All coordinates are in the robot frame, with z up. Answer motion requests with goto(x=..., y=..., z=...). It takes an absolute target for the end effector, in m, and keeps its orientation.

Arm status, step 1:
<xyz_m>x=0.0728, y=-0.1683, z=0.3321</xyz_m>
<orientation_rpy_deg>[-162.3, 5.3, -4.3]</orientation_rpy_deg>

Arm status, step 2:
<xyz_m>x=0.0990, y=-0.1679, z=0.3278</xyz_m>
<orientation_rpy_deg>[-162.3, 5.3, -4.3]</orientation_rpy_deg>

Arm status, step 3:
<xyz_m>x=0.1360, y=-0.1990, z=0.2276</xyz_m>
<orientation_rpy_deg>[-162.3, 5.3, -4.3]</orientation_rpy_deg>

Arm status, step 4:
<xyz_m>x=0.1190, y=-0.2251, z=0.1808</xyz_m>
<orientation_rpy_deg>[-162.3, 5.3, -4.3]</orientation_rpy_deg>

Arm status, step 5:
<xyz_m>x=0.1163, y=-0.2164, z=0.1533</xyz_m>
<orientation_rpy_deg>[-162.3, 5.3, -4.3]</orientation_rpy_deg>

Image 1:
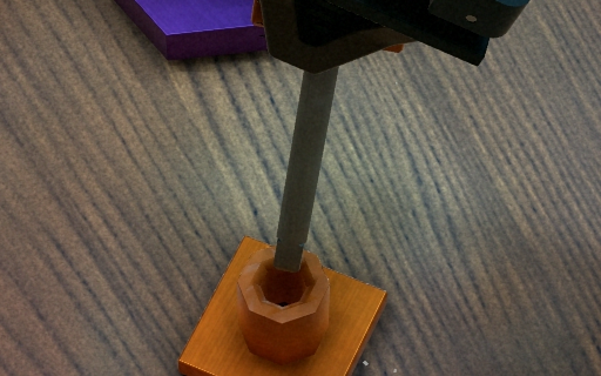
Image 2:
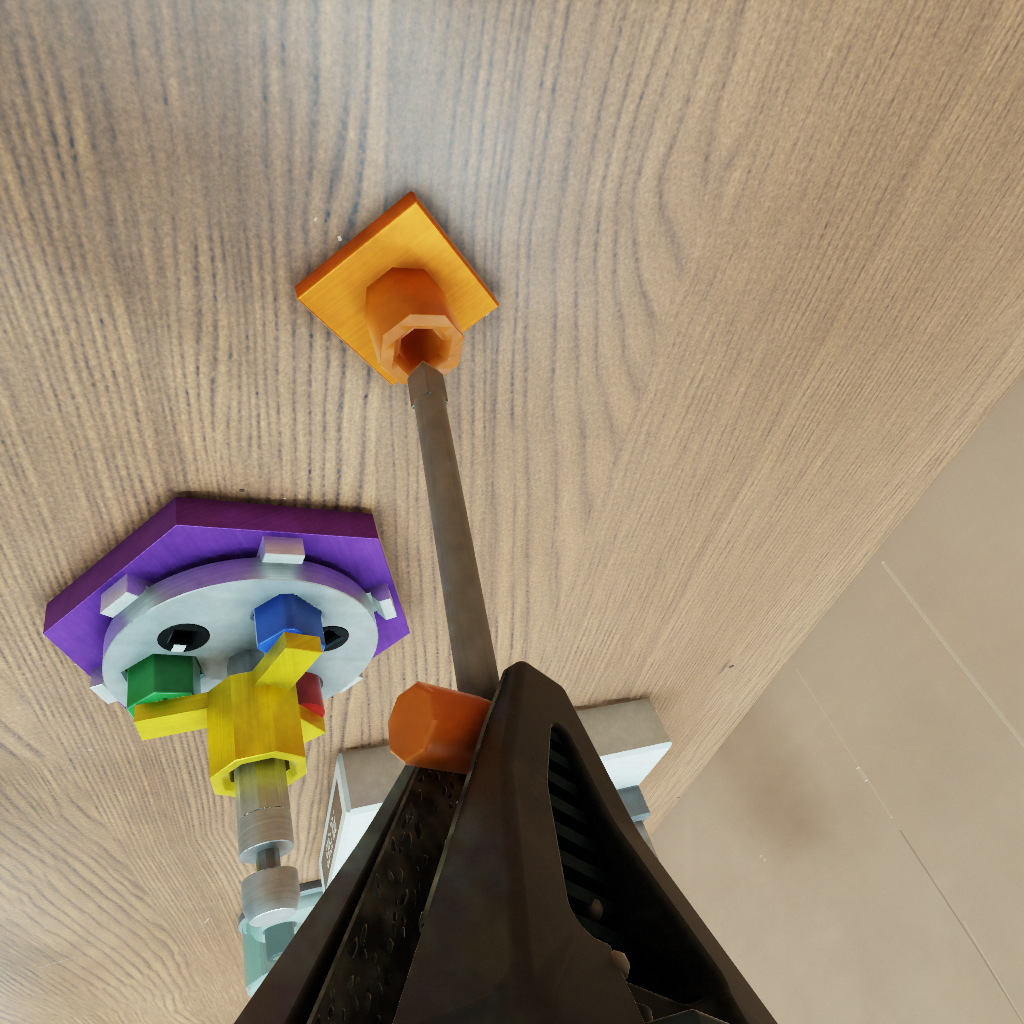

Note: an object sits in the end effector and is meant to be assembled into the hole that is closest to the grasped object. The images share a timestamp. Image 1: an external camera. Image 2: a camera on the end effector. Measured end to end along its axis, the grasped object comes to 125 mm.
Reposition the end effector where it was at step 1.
goto(x=0.0728, y=-0.1683, z=0.3321)
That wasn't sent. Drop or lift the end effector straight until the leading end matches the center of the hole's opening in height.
goto(x=0.1163, y=-0.2164, z=0.1438)
